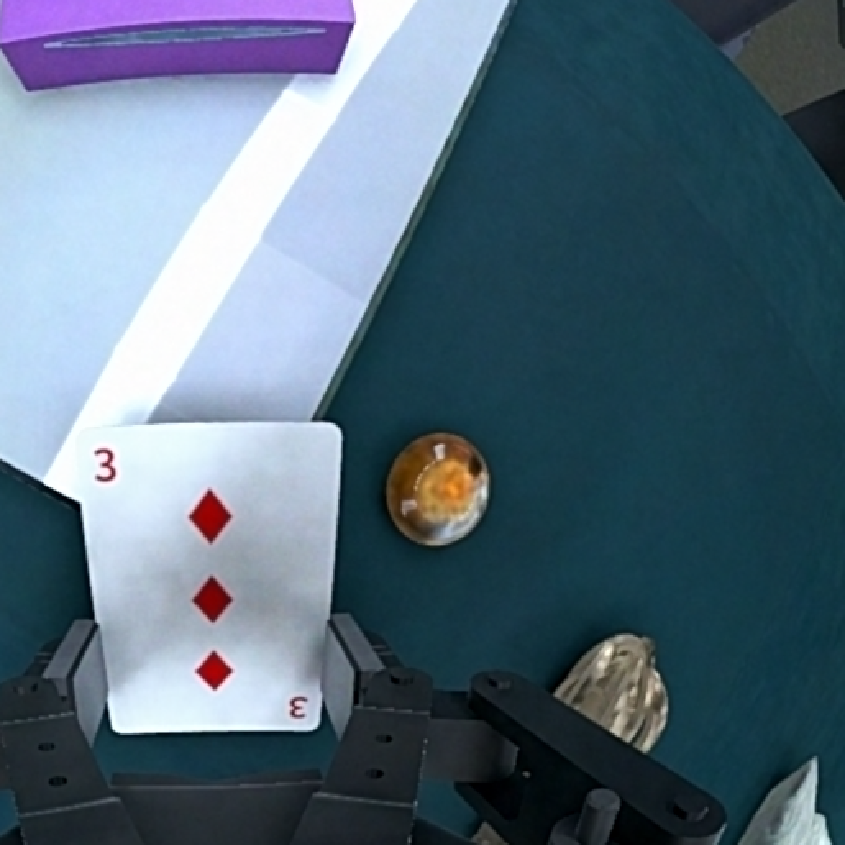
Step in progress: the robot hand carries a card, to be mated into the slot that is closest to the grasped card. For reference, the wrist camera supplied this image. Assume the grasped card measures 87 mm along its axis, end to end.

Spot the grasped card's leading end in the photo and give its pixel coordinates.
(207, 423)
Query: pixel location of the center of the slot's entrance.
(183, 35)
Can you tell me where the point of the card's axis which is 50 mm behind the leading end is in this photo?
(212, 623)
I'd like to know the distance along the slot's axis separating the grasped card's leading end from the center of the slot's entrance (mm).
94.5 mm
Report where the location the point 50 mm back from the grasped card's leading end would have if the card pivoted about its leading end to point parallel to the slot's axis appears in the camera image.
(216, 647)
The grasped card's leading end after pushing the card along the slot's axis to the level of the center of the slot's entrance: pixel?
(192, 31)
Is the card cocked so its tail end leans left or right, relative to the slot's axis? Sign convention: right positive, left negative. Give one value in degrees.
-1
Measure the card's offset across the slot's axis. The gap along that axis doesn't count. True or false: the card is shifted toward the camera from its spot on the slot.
True
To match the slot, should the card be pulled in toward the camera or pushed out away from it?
Pushed out
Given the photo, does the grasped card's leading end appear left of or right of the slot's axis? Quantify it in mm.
right, 2.1 mm
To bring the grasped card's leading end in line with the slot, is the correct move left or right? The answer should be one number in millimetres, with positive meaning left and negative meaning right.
2.1
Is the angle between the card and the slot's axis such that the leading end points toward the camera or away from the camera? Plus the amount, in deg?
toward, 14°
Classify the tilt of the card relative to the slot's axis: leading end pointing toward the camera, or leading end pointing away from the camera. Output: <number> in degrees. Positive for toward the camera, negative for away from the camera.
14
